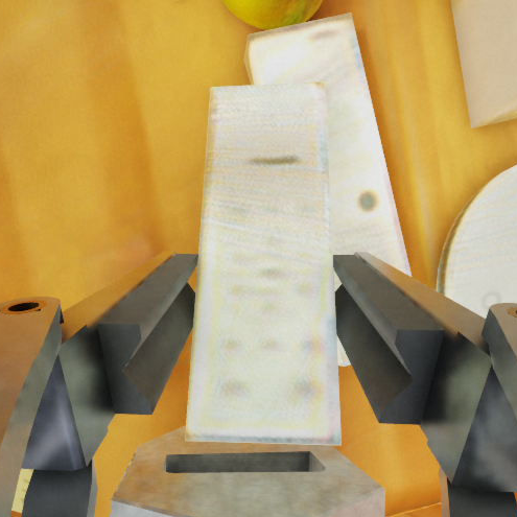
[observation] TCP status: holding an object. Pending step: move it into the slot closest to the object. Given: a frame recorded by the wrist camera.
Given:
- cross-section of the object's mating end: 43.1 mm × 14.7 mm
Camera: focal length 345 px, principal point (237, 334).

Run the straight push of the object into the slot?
No. Swing the object's tail end 18.2° to the near side, pivoting on its leading end. Turn it 9.9° counterclockwise, as seen from its tail end. Move the object 0.5 cm left. Then slide it straight in.
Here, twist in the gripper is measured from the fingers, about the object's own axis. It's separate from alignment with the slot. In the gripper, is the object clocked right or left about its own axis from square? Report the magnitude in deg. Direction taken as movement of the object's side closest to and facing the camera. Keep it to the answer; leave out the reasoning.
0.4° right
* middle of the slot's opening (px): (243, 462)
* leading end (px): (261, 444)
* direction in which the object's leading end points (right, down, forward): [-0.04, 0.95, -0.31]
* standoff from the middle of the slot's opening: 0.5 cm
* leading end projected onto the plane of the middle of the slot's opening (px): (260, 463)
